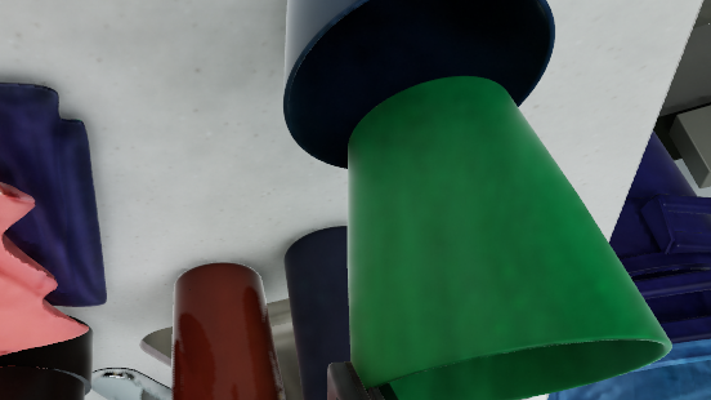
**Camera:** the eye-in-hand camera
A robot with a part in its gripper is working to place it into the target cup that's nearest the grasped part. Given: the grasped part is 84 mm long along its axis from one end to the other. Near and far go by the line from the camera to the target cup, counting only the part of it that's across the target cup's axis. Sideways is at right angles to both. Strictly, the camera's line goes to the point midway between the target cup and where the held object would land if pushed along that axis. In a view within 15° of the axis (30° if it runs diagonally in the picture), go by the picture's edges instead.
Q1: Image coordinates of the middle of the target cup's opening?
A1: (412, 89)

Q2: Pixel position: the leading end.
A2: (425, 131)

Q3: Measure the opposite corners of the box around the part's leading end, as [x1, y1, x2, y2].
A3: [347, 74, 510, 175]

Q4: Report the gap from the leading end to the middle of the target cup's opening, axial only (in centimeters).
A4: 0.4 cm

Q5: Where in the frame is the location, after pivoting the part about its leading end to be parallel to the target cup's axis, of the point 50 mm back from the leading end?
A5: (467, 264)

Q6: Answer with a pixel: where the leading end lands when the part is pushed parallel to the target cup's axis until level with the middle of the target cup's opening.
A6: (422, 121)

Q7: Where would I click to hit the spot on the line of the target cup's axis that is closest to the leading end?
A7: (415, 100)

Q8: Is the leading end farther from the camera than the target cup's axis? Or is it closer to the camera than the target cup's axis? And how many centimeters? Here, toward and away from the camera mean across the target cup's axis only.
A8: farther, 1.6 cm

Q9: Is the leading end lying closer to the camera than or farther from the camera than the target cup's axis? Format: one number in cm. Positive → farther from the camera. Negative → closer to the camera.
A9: 1.6

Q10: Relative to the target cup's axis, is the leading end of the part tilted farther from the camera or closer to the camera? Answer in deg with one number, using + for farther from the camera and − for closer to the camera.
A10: -5

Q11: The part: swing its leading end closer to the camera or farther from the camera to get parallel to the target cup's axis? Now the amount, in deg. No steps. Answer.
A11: farther, 5 degrees
